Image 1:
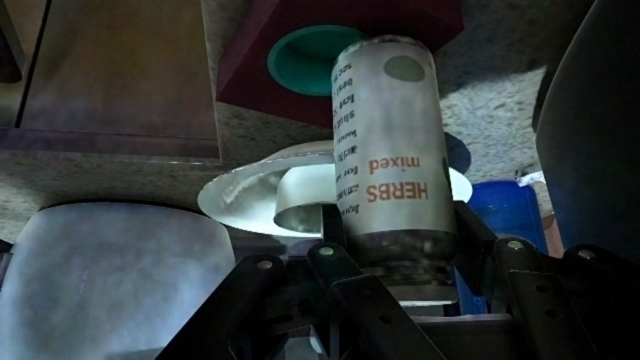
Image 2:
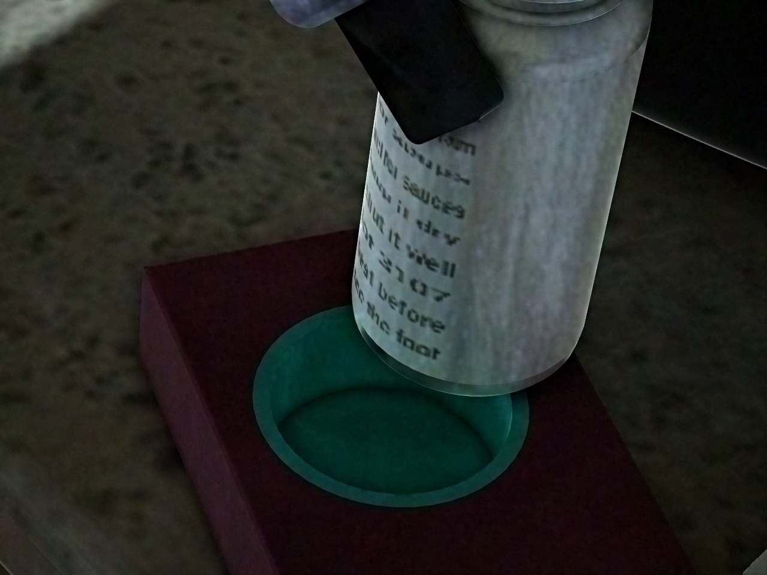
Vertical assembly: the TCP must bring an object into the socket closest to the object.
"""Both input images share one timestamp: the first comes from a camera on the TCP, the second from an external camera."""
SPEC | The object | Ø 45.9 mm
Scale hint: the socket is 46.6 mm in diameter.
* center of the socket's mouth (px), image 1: (324, 65)
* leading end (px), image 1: (381, 64)
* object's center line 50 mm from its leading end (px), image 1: (390, 165)
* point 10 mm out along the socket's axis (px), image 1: (325, 83)
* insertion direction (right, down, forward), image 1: [-0.03, -0.94, 0.35]
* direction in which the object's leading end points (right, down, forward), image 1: [-0.02, -0.94, 0.34]
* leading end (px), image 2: (465, 319)
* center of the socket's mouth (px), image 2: (391, 401)
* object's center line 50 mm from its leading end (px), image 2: (499, 131)
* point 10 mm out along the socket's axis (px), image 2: (396, 365)
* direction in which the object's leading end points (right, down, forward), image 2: [-0.10, 0.70, 0.71]
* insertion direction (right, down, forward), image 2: [-0.10, 0.71, 0.70]
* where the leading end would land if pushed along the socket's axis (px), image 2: (463, 326)
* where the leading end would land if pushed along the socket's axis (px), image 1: (380, 60)
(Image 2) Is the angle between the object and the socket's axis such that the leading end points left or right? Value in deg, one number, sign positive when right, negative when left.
-0.5
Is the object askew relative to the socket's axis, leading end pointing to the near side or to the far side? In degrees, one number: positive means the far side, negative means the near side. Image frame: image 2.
0.6
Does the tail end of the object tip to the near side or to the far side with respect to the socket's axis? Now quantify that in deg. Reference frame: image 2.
near side, 0.6°
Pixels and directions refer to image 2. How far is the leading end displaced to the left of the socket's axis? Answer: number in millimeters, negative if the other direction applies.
-11.7
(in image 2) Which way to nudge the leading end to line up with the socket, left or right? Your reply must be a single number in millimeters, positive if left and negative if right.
11.7
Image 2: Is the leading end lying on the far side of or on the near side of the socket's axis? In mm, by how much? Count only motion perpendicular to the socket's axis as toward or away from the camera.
far side, 23.0 mm
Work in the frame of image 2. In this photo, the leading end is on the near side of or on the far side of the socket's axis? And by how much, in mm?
far side, 23.0 mm
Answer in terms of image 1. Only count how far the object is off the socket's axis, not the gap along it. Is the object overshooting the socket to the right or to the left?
right
